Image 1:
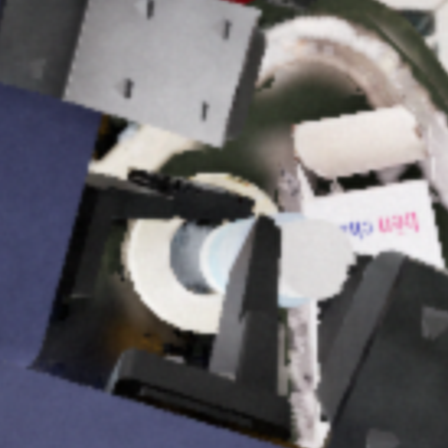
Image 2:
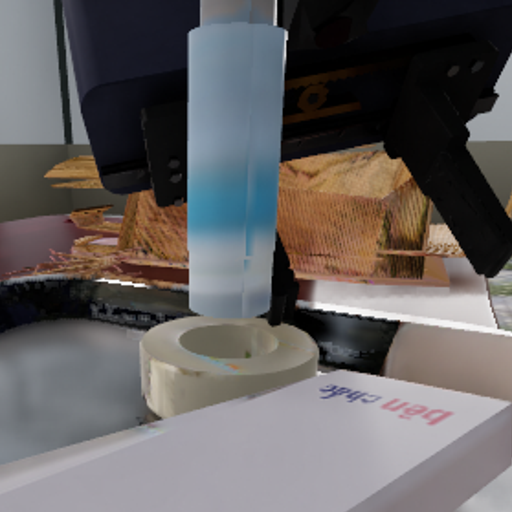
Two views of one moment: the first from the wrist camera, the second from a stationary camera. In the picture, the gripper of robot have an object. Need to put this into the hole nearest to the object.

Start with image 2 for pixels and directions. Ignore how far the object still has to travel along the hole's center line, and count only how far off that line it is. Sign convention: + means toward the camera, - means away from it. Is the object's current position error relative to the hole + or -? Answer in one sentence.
The error is +.
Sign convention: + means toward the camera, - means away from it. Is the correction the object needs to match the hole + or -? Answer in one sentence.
The correction is -.
